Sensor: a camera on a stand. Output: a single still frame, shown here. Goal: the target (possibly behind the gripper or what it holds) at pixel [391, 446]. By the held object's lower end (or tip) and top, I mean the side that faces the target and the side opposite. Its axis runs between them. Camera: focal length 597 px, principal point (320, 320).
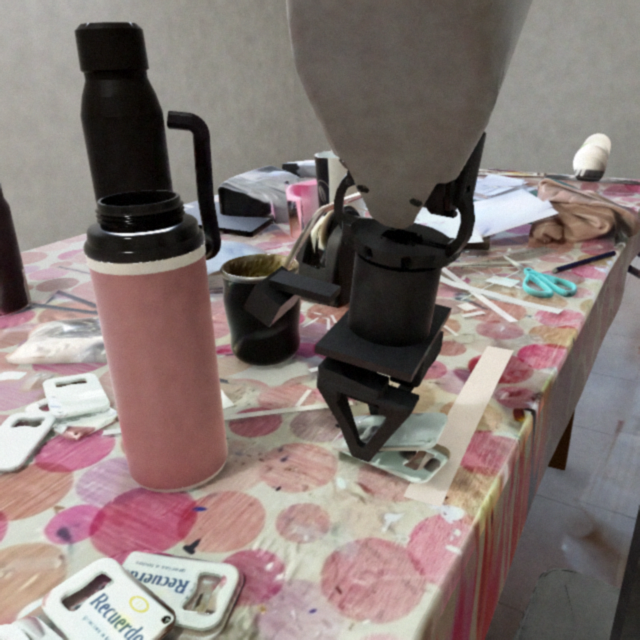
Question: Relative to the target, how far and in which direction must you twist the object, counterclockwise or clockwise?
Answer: Twist it 13° clockwise.
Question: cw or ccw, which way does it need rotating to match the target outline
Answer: cw
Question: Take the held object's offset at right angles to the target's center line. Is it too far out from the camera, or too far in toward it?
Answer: Too far in toward the camera, 5.3 mm.
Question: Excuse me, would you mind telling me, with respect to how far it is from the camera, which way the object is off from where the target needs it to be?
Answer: Too near the camera
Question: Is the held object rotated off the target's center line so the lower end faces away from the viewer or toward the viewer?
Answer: Toward
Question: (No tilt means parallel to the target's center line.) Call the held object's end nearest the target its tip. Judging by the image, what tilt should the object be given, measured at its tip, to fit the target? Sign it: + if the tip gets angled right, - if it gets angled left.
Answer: -15°
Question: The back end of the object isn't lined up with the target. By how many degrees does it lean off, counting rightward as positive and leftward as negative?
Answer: -15°
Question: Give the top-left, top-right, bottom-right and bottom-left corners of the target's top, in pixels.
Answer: (329, 443), (365, 415), (455, 449), (423, 483)
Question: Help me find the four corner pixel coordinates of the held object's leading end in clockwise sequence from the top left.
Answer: (352, 420), (451, 416), (433, 451), (328, 452)
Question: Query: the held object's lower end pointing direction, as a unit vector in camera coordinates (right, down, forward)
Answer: [0.27, 0.93, 0.26]
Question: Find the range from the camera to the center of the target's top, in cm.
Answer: 47.9 cm
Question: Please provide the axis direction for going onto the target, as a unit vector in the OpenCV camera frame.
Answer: [0.03, 0.92, 0.40]
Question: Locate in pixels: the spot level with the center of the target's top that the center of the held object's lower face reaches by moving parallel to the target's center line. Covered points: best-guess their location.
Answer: (389, 450)
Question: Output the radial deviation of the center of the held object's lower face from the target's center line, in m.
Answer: 0.0055
